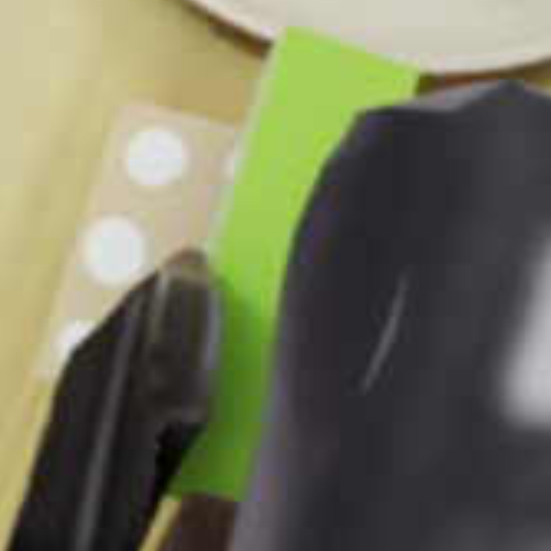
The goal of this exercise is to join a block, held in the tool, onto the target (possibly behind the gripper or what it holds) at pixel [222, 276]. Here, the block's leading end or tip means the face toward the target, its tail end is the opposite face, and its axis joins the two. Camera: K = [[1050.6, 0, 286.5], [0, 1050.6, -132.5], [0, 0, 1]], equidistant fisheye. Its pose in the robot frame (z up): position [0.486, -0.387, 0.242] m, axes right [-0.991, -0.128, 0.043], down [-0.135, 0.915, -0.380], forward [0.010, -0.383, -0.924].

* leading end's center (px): (272, 278)
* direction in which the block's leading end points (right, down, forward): [-0.20, 0.44, 0.88]
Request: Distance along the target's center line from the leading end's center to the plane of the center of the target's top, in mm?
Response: Unclear when looking along the axis: probably 9 to 29 mm. A look from the side would help.
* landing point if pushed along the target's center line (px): (269, 278)
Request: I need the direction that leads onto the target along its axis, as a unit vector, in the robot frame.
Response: [0.00, 0.00, -1.00]
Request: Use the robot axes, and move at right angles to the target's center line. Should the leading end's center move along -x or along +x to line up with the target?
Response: +x
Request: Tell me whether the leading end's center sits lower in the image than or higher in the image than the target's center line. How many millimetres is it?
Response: 0.2 mm lower
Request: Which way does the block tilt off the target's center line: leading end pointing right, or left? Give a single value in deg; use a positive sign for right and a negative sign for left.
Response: -9.2
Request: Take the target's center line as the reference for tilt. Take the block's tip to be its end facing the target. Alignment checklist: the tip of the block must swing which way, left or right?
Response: right
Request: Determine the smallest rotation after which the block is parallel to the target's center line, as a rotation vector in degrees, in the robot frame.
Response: [-5, 9, 0]
